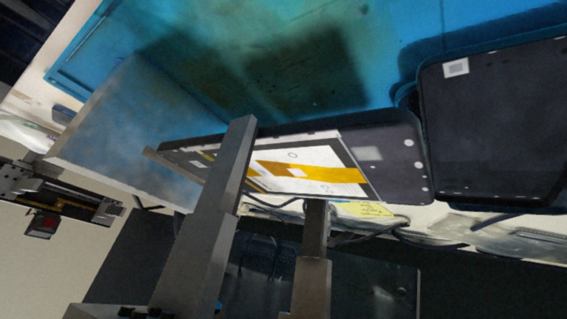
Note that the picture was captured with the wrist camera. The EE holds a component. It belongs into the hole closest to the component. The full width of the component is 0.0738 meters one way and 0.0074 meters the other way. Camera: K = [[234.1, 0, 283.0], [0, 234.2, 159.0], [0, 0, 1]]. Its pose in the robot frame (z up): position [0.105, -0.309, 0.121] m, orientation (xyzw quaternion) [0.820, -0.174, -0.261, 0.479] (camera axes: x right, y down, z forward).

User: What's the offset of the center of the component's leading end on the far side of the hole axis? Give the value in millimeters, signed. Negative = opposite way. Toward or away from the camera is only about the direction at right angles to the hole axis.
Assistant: -4.5

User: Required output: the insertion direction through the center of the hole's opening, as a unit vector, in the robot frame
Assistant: [-1.00, 0.00, 0.00]

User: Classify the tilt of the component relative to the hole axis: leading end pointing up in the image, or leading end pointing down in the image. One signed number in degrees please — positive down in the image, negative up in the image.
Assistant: 0

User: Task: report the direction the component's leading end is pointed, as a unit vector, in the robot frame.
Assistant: [-1.00, 0.01, 0.00]

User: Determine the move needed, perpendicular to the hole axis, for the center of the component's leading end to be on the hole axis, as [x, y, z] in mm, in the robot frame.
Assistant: [0.0, -4.2, -1.8]
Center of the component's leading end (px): x=194, y=170
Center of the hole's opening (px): x=183, y=170
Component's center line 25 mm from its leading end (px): x=214, y=170
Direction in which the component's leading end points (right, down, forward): [-0.81, 0.03, 0.59]
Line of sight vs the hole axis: 30°
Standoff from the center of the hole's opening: 24.5 mm
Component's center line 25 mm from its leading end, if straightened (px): x=213, y=170
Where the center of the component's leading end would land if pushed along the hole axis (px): x=178, y=170
